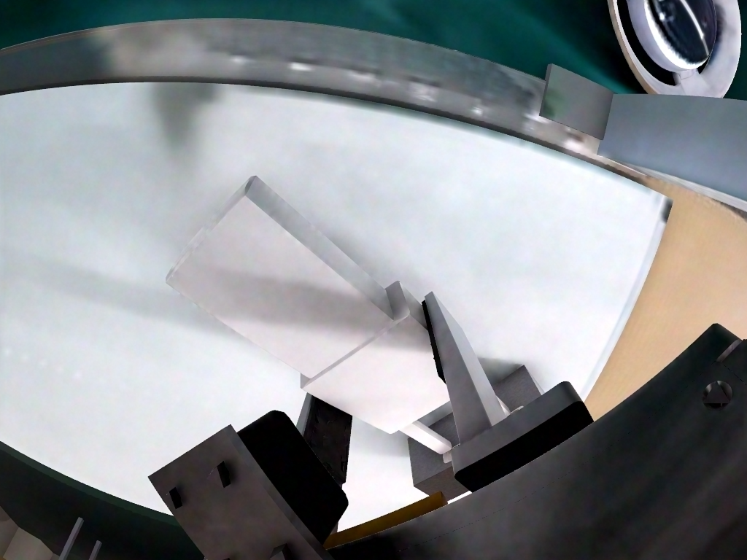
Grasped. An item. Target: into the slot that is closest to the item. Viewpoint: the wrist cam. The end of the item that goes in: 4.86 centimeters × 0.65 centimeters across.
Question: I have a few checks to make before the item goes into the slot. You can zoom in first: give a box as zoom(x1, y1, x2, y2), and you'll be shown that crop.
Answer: zoom(220, 50, 650, 480)
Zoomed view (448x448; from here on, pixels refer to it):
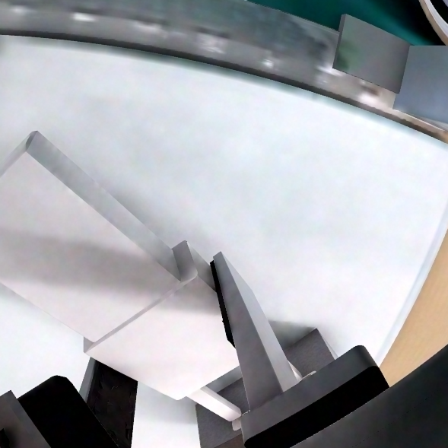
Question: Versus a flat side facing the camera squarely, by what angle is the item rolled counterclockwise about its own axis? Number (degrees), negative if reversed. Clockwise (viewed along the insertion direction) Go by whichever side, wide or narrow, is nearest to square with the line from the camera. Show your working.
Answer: Across its leading end, its midline runs from (228, 418) to (301, 375)
Square to the camera, that would run from (237, 433) to (289, 362)
So it's rolled about 28° clockwise
Answer: -28
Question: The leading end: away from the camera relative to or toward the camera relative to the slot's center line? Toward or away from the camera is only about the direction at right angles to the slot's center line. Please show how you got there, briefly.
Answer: Leading end at (264, 398), slot at (274, 402)
Gap along the axis ≈ 1.4 mm
Pushed straight in, it lands at (265, 399)
Its miss has a component of 8.6 px away from the camera
Scale that way ≈ 1.31 px/mm
Offset = 8.6 / 1.31 = 6.6 mm
Answer: Away
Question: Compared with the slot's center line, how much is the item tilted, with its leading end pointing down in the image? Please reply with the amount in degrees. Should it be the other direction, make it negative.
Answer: -4
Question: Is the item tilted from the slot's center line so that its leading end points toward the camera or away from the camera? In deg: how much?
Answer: 10 degrees away
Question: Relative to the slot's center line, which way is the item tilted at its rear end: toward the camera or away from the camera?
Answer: Toward
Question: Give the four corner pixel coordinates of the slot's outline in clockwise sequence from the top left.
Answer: (235, 418), (310, 373), (315, 382), (237, 428)
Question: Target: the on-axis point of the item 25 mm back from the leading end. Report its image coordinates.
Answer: (242, 383)
